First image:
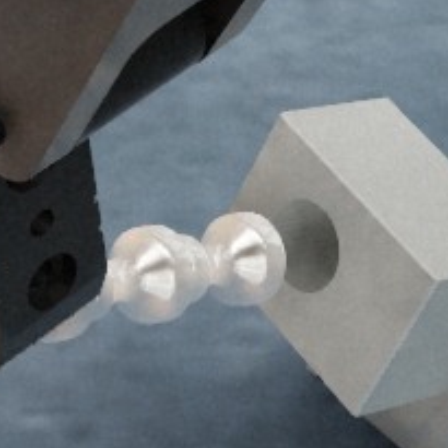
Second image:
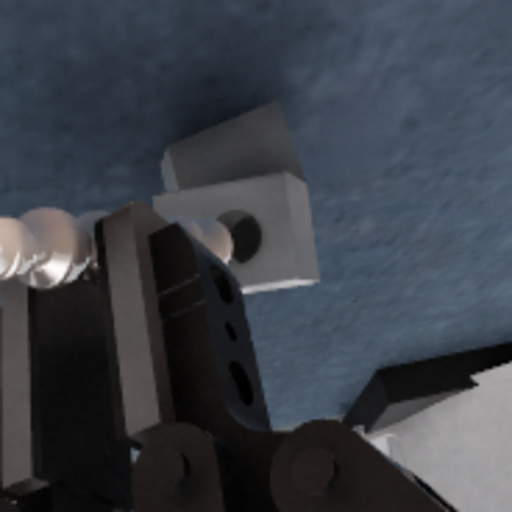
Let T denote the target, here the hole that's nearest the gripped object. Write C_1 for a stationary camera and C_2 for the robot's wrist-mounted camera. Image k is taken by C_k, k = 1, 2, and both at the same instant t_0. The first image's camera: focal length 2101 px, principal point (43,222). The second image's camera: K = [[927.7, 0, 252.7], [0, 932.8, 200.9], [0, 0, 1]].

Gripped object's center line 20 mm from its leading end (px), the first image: (141,276)
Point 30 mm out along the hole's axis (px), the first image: (130,280)
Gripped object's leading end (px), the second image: (208,246)
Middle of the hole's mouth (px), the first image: (304,245)
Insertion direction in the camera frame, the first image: [0.78, -0.13, 0.62]
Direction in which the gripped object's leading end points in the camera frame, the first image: [0.73, -0.10, 0.67]
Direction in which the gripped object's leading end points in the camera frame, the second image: [0.30, 0.04, 0.95]
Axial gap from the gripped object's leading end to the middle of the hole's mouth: 12.6 mm
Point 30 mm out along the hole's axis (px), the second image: (188,224)
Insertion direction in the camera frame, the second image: [0.28, 0.11, 0.95]
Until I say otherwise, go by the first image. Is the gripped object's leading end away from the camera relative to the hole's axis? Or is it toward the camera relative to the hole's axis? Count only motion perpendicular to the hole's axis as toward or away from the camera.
Toward
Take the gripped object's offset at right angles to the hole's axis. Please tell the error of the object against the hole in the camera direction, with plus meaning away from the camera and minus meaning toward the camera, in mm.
-3.6 mm
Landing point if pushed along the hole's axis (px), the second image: (226,250)
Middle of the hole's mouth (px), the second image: (235,236)
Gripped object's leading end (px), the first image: (254,257)
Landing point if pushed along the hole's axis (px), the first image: (324,243)
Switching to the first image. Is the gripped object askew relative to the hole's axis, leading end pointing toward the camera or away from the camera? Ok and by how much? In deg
Away, 4.1°
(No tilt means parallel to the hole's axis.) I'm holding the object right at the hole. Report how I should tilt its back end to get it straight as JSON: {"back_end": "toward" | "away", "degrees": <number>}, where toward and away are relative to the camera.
{"back_end": "away", "degrees": 4.1}
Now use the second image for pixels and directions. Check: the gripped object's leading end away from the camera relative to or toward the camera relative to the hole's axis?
Away
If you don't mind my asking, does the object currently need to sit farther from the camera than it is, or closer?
closer
